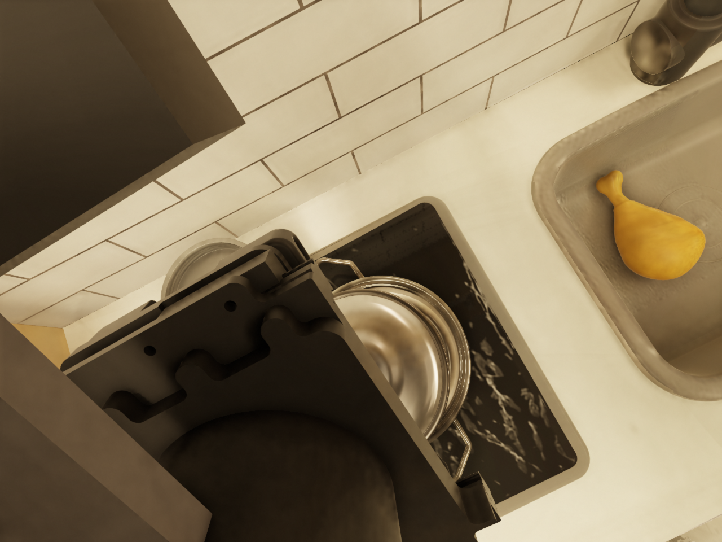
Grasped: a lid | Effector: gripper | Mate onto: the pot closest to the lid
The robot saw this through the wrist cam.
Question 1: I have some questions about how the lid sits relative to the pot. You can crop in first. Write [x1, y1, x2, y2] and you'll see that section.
[90, 112, 520, 542]
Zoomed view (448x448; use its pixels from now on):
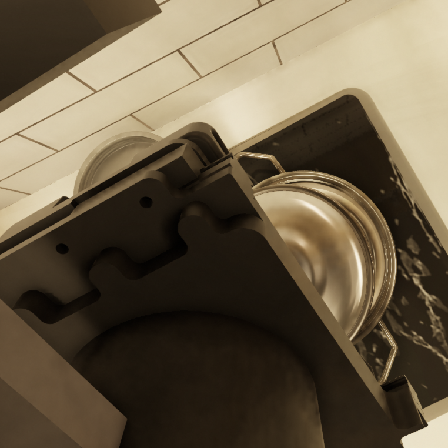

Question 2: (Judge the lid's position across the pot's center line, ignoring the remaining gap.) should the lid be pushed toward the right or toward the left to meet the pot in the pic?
toward the right

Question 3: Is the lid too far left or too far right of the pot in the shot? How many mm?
Left, 8.0 mm

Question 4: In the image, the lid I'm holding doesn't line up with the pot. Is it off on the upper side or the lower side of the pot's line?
lower

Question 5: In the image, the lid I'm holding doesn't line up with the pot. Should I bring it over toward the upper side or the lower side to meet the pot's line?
upper

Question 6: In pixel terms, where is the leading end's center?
[282, 274]

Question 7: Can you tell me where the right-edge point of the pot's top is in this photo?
[397, 260]

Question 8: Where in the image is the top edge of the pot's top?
[301, 169]

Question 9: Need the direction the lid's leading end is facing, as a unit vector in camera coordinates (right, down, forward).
[0.25, 0.17, 0.95]

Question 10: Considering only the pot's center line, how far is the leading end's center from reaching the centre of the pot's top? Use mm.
Can't tell exactly when looking along the axis: roughly 12 to 38 mm. A look from the side would help.

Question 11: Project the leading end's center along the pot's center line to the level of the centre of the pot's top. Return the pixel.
[287, 273]

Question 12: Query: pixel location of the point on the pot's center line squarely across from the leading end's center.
[298, 260]

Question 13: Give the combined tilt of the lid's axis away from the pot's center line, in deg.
7 degrees
